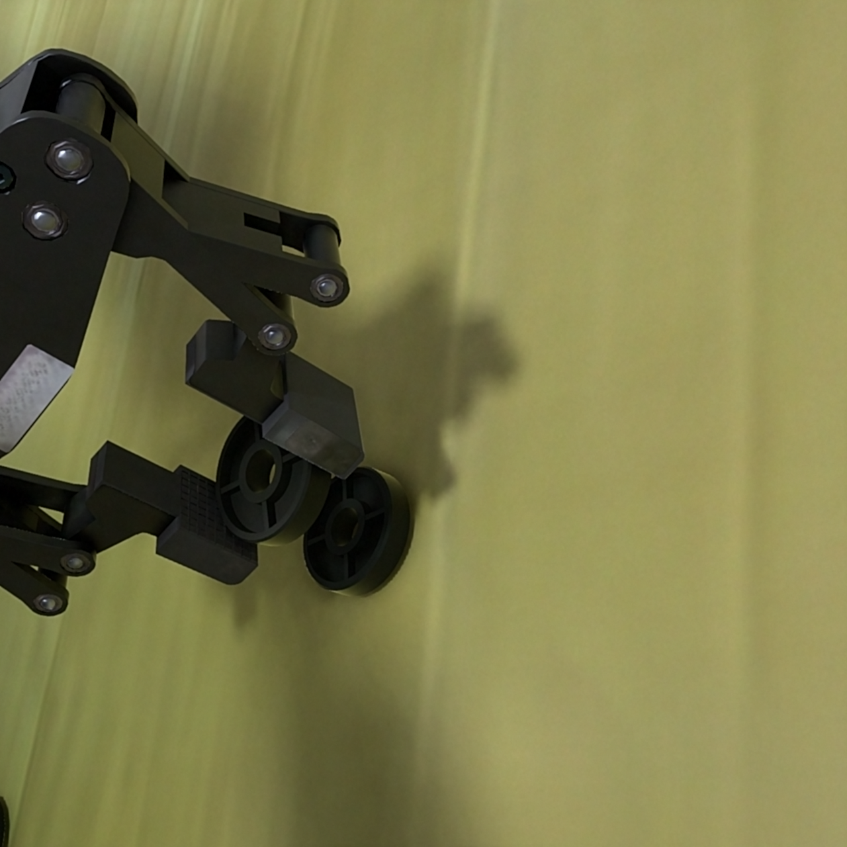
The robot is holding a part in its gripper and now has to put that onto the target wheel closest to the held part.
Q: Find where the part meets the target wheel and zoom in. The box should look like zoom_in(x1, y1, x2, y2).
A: zoom_in(130, 330, 490, 690)
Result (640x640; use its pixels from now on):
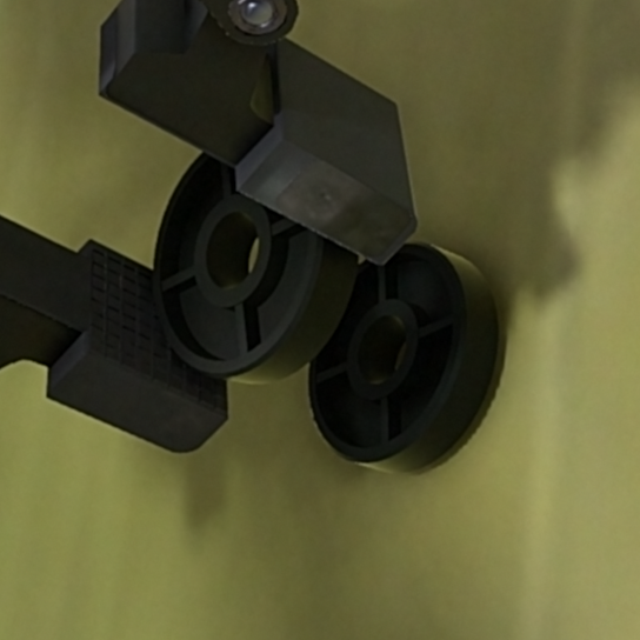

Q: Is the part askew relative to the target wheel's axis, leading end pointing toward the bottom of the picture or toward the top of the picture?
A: Up

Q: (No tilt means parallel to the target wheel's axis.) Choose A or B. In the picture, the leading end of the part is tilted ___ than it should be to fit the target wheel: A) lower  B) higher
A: B

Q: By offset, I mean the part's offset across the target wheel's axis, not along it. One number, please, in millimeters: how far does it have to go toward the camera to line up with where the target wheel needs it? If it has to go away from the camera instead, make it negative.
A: -4.8 mm

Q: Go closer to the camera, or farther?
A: Farther.

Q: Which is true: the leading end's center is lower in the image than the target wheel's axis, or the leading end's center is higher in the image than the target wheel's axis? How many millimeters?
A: Higher, 5.3 mm

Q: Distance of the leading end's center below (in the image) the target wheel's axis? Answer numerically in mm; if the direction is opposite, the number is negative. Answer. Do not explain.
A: -5.3

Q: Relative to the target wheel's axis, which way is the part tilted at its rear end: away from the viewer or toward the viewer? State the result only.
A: Toward

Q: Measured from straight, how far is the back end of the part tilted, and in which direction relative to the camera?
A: 6°, toward the camera
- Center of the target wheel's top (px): (381, 349)
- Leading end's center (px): (275, 259)
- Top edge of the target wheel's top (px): (421, 240)
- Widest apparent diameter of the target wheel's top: 232 px
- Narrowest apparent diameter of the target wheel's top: 146 px
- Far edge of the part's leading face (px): (200, 234)
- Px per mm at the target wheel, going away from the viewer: 5.4
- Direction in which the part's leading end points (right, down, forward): [0.65, 0.20, 0.73]
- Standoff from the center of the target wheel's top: 22.1 mm
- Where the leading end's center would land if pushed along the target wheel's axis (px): (422, 315)
